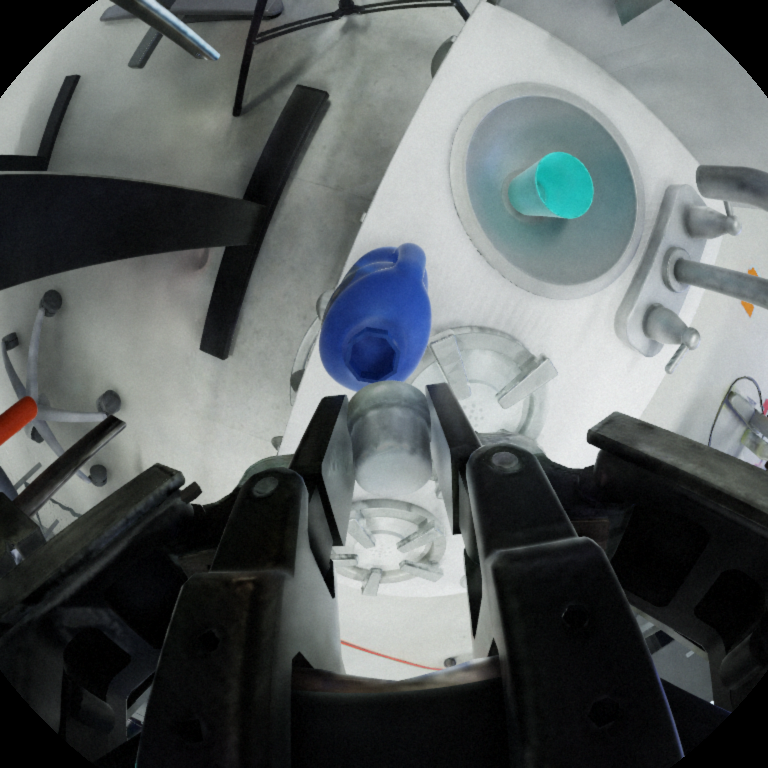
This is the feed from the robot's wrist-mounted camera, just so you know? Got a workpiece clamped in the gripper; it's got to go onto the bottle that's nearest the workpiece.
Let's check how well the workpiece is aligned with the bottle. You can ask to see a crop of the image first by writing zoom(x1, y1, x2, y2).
zoom(270, 310, 480, 520)
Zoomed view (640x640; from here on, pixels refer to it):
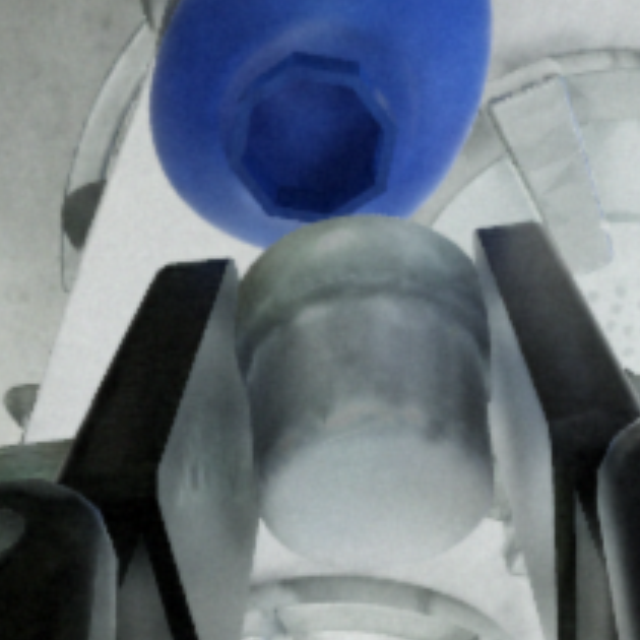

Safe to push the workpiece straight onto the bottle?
Not yet. Swing the workpiece's back end 2° left and 10° closer to the camera, pivoting on its leading end. Shift the workpiece 5.3 mm left and 8.8 mm closer to the camera. Then slide it straight on.
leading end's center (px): x=360, y=316
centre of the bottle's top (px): x=312, y=148
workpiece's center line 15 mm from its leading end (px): x=370, y=429
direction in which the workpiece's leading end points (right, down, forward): [-0.04, -0.56, 0.82]
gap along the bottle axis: 22.9 mm
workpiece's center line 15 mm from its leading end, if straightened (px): x=364, y=404
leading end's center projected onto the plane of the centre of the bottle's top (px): x=357, y=220
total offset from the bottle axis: 10.3 mm
